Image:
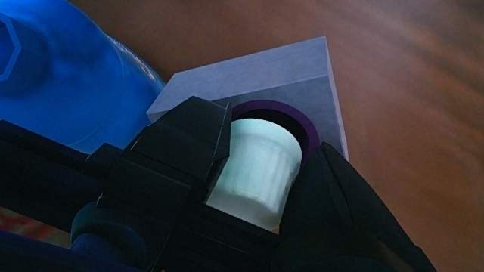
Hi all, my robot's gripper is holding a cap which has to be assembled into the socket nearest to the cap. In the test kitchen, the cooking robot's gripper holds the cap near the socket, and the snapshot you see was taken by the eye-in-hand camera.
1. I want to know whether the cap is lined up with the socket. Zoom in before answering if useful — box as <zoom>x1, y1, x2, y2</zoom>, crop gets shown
<zoom>150, 60, 350, 260</zoom>
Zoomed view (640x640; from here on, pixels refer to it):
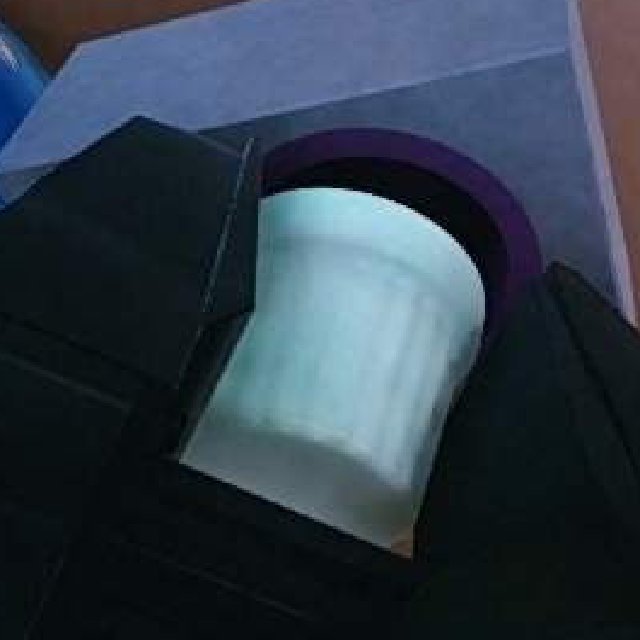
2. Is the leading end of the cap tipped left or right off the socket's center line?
Right
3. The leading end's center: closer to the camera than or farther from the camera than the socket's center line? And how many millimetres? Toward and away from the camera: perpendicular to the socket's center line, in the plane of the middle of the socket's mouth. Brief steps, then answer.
Leading end at [350, 281], socket at [372, 273]
Gap along the axis ≈ 5.2 mm
Pushed straight in, it lands at [357, 249]
Its miss has a component of 20.9 px closer to the camera
Scale that way ≈ 7.98 px/mm
Offset = 20.9 / 7.98 = 2.6 mm
Answer: Closer, 2.6 mm
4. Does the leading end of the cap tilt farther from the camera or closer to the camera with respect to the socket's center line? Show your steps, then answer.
If it were straight, the cap would be seen about 39° from end-on
It's seen about 50° from end-on
Its back end leans 50 - 39 = 11° farther from the camera, so its leading end points closer to the camera
Answer: Closer
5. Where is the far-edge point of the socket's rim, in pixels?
[352, 371]
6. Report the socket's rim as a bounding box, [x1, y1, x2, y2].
[239, 156, 510, 374]
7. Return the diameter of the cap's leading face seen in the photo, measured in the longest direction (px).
274 px
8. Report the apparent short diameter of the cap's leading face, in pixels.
175 px
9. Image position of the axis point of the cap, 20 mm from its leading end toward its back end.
[301, 459]
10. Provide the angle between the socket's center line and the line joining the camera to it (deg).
38°
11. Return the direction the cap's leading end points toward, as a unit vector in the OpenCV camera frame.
[0.24, -0.72, 0.66]
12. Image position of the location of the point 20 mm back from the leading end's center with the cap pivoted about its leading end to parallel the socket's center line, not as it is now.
[319, 432]
